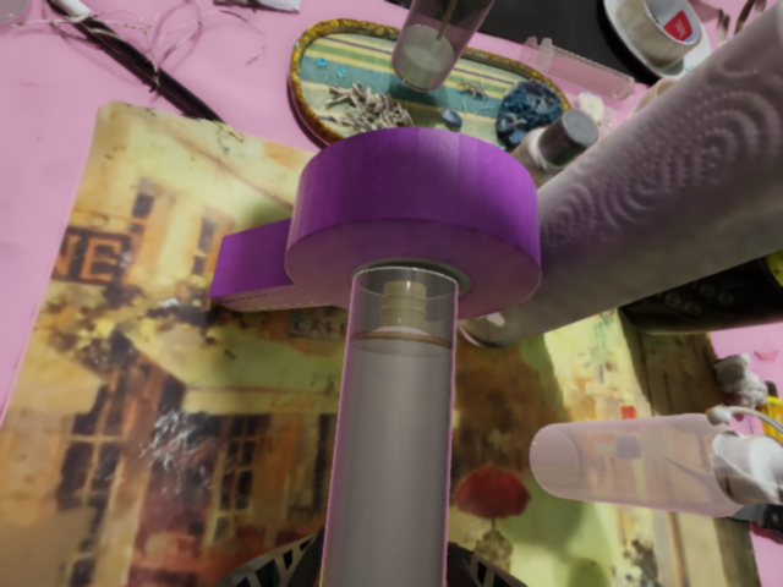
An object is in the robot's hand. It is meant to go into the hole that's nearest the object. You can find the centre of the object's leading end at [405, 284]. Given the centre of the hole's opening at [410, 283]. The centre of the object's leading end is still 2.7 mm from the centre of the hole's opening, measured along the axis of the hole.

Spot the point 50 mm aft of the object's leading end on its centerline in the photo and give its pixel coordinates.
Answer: [395, 412]
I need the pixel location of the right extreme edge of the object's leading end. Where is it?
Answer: [457, 288]
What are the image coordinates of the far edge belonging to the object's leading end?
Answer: [404, 298]
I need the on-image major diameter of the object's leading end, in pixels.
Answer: 105 px
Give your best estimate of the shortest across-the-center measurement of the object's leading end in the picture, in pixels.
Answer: 31 px
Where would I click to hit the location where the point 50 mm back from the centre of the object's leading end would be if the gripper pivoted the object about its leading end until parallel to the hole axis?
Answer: [396, 412]
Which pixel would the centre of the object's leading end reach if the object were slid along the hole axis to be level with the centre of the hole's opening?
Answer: [405, 278]
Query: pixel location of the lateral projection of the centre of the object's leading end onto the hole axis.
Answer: [409, 289]
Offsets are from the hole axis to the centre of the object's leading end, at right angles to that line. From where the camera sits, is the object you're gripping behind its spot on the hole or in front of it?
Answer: In front
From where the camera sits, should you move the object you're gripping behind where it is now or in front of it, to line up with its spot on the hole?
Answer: Behind
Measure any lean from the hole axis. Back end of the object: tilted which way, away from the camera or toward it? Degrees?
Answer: Away from the camera, 5°
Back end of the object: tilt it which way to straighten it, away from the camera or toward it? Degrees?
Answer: Toward the camera, 5°
